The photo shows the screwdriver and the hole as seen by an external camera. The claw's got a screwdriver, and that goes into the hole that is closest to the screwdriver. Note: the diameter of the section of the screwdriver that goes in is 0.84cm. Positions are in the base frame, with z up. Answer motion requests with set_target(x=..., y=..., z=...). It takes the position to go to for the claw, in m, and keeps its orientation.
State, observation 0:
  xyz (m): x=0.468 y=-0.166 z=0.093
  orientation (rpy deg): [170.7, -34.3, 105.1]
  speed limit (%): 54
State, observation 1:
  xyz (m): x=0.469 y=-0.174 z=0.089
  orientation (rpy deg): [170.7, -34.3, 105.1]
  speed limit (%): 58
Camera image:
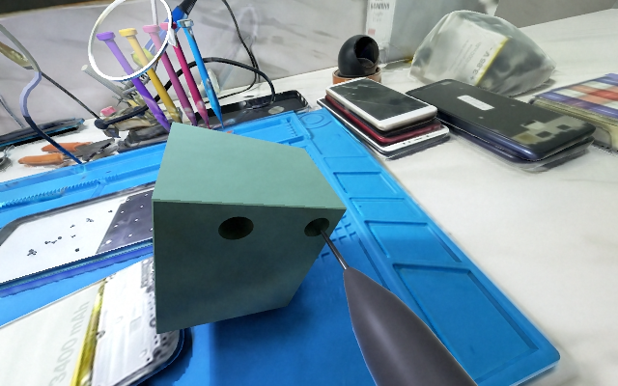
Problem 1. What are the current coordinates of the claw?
x=0.469 y=-0.174 z=0.089

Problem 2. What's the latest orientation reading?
[170.7, -34.3, 105.1]

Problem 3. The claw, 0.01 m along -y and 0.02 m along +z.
set_target(x=0.469, y=-0.184, z=0.109)

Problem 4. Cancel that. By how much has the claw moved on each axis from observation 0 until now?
x=0.001 y=-0.008 z=-0.004
